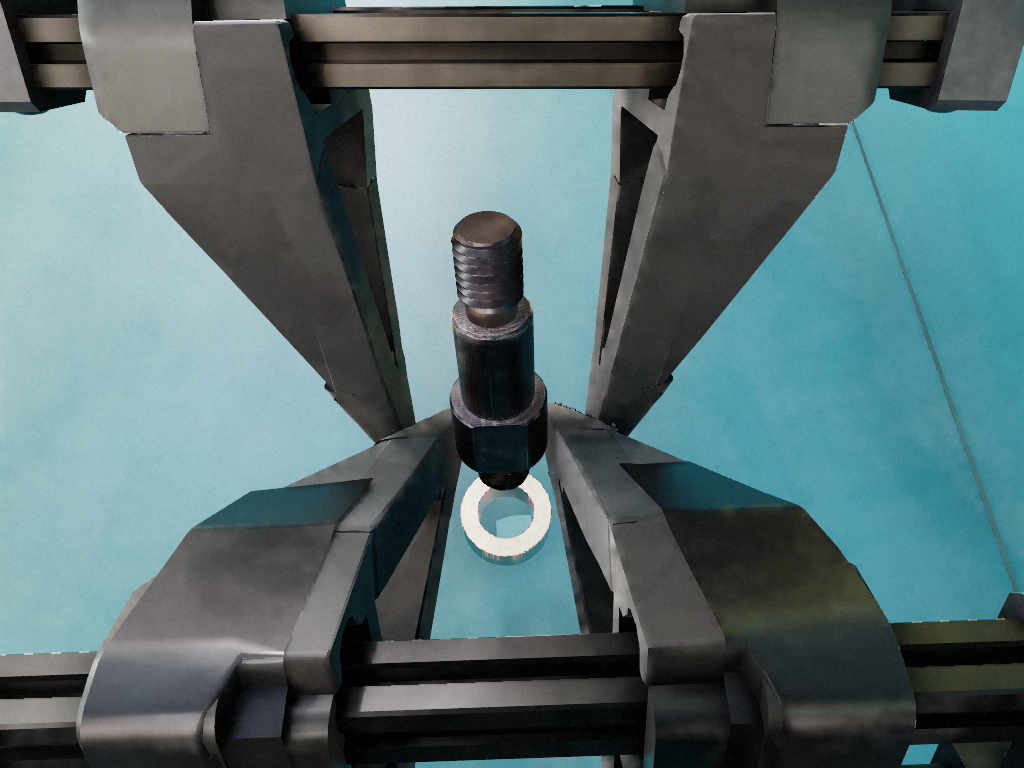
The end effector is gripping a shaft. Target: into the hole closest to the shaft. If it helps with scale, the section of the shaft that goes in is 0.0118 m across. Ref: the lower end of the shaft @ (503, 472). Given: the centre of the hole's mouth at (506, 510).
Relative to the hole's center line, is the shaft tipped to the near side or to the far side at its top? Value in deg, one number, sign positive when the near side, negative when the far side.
-16
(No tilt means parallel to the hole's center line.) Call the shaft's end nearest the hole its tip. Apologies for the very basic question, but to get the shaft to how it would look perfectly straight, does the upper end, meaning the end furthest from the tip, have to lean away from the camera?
No
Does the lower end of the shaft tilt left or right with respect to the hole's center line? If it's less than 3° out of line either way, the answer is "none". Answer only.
none
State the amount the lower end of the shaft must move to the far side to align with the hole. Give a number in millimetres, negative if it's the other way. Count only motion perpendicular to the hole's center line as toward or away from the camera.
2.4
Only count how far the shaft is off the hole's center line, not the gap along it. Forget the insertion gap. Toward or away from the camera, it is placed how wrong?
Too much toward the camera
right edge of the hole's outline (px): (534, 509)
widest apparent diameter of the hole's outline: 56 px
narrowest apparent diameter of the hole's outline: 54 px
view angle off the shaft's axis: 37°
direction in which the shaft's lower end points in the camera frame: [0.04, 0.70, 0.72]
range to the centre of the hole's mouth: 20.0 cm
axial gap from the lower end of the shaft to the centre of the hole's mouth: 34.3 mm
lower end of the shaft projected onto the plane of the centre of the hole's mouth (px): (505, 519)
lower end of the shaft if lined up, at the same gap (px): (503, 463)
